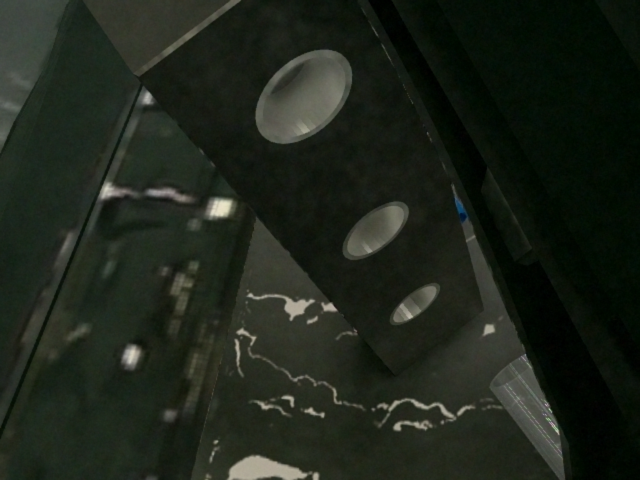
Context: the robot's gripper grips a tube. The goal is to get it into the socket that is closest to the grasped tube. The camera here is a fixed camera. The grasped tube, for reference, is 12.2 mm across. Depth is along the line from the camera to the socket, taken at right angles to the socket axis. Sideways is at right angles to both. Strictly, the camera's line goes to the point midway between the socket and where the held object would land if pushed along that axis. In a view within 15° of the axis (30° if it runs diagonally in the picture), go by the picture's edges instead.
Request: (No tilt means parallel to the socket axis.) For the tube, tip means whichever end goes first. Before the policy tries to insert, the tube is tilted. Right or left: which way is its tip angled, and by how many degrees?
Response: Right, 2 degrees
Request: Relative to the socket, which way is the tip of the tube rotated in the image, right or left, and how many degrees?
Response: Right, 2 degrees
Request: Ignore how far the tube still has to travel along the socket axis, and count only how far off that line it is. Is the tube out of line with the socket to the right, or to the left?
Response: right
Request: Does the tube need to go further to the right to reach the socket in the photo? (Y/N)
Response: N
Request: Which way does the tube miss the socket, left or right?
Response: right
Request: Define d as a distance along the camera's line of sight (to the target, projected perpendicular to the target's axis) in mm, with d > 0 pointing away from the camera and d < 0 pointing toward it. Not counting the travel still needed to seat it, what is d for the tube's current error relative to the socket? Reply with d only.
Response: -2
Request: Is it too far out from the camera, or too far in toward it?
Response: Too far in toward the camera, 2 mm.
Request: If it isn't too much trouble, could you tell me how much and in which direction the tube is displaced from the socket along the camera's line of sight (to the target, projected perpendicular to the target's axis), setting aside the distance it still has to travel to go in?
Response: 2 mm toward the camera
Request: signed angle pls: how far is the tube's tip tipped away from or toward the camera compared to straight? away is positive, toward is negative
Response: +3°
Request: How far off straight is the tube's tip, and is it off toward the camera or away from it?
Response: 3°, away from the camera
